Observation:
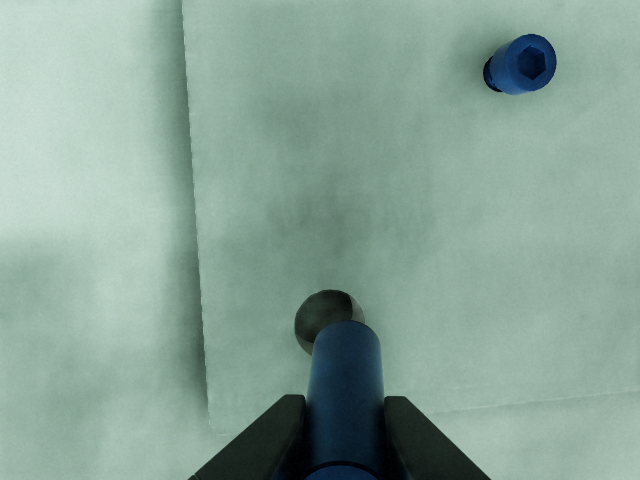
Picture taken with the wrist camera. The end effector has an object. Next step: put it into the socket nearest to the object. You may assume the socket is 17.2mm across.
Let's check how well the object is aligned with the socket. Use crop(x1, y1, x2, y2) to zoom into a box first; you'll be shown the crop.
crop(190, 150, 520, 480)
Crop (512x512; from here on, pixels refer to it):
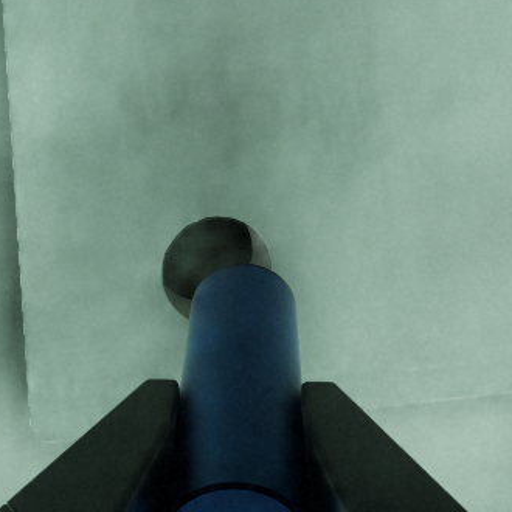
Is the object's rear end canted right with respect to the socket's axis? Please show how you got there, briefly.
Leading end at x=243, y=309
30 mm back along its center line: x=239, y=431
If it were straight, that would be at x=294, y=380
The difference has a component of 51.7 px left
At about 8.08 px/mm, that's 51.7 / 8.08 = 6.4 mm
Its rear end leans asin(6.4 / 30) = 12° that way, so its leading end points right
=> No
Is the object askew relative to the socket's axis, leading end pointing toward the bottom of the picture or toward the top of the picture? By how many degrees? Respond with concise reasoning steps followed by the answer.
Leading end at x=243, y=309
30 mm back along its center line: x=239, y=431
If it were straight, that would be at x=294, y=380
The difference has a component of 52.8 px toward the bottom of the picture
At about 7.95 px/mm, that's 52.8 / 7.95 = 6.6 mm
Its rear end leans asin(6.6 / 30) = 13° that way, so its leading end points toward the top of the picture
=> 13° up
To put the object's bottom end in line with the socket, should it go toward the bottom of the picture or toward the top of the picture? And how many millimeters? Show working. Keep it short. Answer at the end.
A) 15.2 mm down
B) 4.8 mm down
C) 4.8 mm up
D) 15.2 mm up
Leading end at x=243, y=309, socket at x=217, y=271
Gap along the axis ≈ 4.9 mm
Pushed straight in, it lands at x=237, y=300
Its miss has a component of 29.7 px toward the bottom of the picture
Scale that way ≈ 6.23 px/mm
Offset = 29.7 / 6.23 = 4.8 mm
=> C
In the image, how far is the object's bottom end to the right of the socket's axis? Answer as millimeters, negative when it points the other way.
3.2
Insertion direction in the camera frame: [-0.16, -0.11, 0.98]
